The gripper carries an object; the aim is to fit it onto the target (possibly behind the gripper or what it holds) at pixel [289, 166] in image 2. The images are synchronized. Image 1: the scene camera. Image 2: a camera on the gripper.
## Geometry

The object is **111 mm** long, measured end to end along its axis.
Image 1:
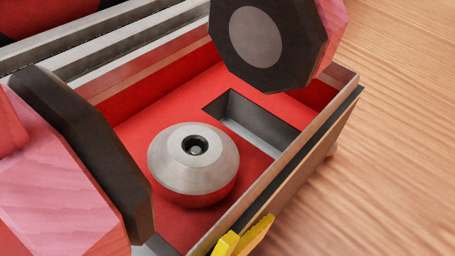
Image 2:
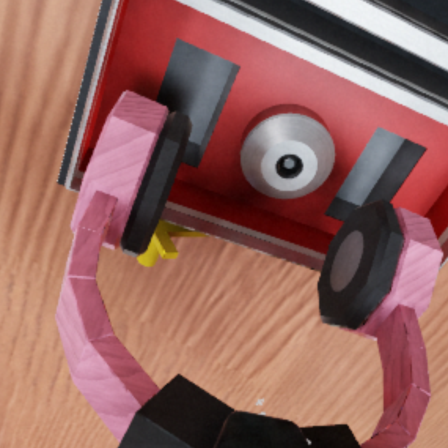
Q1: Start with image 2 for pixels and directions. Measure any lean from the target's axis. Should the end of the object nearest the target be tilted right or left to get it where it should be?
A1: left
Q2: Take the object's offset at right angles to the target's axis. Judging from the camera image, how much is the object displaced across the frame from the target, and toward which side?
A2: 11.1 mm toward the left
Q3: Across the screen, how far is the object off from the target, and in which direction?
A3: 11.1 mm to the left
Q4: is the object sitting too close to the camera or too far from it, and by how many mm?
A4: too close to the camera, 1.8 mm
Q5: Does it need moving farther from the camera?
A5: Yes.
